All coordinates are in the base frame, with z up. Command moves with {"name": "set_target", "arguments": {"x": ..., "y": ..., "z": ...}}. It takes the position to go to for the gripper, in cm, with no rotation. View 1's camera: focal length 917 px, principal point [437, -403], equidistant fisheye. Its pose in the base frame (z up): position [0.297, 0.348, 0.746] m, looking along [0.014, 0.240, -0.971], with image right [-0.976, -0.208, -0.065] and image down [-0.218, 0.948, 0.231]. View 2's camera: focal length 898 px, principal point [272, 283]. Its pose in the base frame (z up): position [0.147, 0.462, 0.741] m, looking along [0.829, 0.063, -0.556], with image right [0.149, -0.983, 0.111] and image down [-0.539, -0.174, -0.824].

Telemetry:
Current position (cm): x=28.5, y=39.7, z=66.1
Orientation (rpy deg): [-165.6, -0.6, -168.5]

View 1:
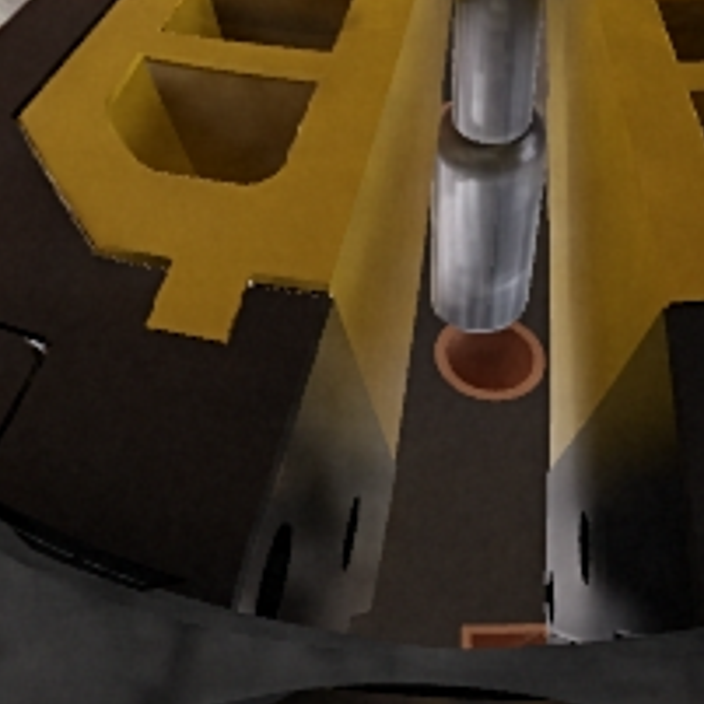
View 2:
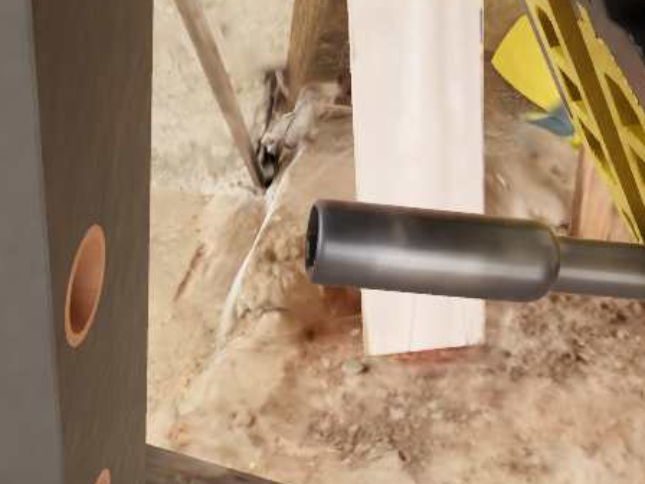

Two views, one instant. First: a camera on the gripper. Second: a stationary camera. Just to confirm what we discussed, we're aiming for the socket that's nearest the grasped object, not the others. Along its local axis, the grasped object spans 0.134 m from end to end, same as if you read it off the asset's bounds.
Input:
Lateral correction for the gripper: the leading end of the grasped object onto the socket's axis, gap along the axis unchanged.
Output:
{"name": "set_target", "arguments": {"x": 27.5, "y": 39.7, "z": 65.2}}

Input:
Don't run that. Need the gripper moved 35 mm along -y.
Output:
{"name": "set_target", "arguments": {"x": 28.5, "y": 36.2, "z": 66.1}}
